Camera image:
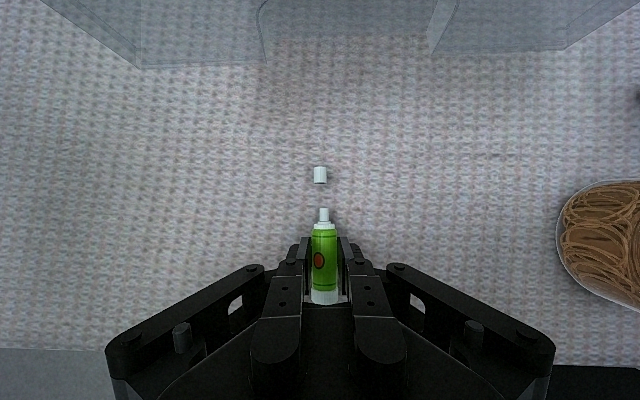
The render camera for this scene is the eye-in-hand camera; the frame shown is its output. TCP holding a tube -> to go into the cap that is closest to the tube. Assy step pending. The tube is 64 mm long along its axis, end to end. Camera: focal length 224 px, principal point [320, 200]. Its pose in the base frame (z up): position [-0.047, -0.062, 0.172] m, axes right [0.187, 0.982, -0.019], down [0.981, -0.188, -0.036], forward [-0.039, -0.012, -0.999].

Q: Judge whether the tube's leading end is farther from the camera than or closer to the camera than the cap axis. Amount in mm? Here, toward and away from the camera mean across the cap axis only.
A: Hard to tell from this view: probably between 24.0 mm closer and 2.0 mm farther. I'd look again from closer, or from another side.

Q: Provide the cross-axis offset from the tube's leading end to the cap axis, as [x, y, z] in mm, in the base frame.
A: [-0.5, -2.6, -1.6]

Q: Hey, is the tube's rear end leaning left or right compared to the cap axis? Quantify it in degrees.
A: 0°

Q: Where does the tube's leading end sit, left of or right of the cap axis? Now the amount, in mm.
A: 2.6 mm right

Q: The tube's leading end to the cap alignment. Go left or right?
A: Left

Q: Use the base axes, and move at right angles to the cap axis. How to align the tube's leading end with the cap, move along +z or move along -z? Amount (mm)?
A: Can't tell exactly from this view: somewhere between 14.0 mm -z and 12.0 mm +z. A closer look or another angle would help.

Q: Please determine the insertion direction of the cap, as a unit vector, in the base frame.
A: [-0.98, 0.18, 0.00]

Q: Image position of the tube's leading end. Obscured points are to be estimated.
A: [324, 208]

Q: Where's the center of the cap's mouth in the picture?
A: [320, 183]

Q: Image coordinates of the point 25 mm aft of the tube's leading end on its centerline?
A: [324, 243]

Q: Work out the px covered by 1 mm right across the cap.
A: 1.4

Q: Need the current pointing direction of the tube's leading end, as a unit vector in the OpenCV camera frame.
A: [-0.01, -1.00, 0.04]

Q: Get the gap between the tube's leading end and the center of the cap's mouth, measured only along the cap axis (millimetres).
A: 18.1

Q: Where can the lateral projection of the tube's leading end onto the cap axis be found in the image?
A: [320, 208]

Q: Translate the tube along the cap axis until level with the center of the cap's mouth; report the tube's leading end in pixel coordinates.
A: [323, 182]
